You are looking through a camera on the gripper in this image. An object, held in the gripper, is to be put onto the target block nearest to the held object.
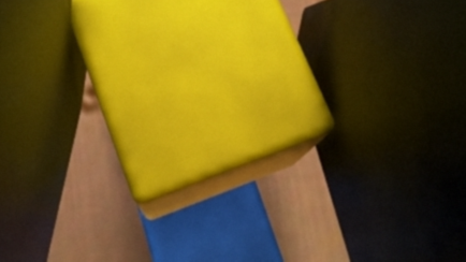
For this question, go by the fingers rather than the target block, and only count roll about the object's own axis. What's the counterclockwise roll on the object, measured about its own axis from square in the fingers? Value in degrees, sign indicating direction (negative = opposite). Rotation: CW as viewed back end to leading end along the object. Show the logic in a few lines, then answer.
Across its leading end, its midline runs from (118, 142) to (264, 88)
Square in the fingers, that would run from (113, 114) to (270, 114)
So it's rolled about 21° counterclockwise
Answer: +21

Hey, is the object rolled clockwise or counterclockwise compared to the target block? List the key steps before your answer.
Across its leading end, its midline runs from (118, 142) to (264, 88)
Matched to the target block, that would run from (116, 137) to (266, 93)
So it's rolled about 4° counterclockwise
Answer: counterclockwise

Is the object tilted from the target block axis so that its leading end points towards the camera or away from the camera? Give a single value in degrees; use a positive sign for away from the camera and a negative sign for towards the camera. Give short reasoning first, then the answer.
If it were straight, the object would be seen about 20° from end-on
It's seen about 15° from end-on
Its back end leans 20 - 15 = 5° towards the camera, so its leading end points away from the camera
Answer: +5

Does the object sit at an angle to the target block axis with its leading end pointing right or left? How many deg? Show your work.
Leading end at (192, 114)
30 mm back along its center line: (197, 63)
If it were straight, that would be at (199, 46)
The difference has a component of 0.5 px left
At about 6.74 px/mm, that's 0.5 / 6.74 = 0.1 mm
Its back end leans asin(0.1 / 30) = 0° that way
Answer: 0°
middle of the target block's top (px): (187, 160)
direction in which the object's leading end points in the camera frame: [-0.04, 0.26, 0.96]
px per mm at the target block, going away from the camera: 3.9
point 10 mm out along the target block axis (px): (188, 148)
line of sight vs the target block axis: 16°
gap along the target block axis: 32.8 mm
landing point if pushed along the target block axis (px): (188, 159)
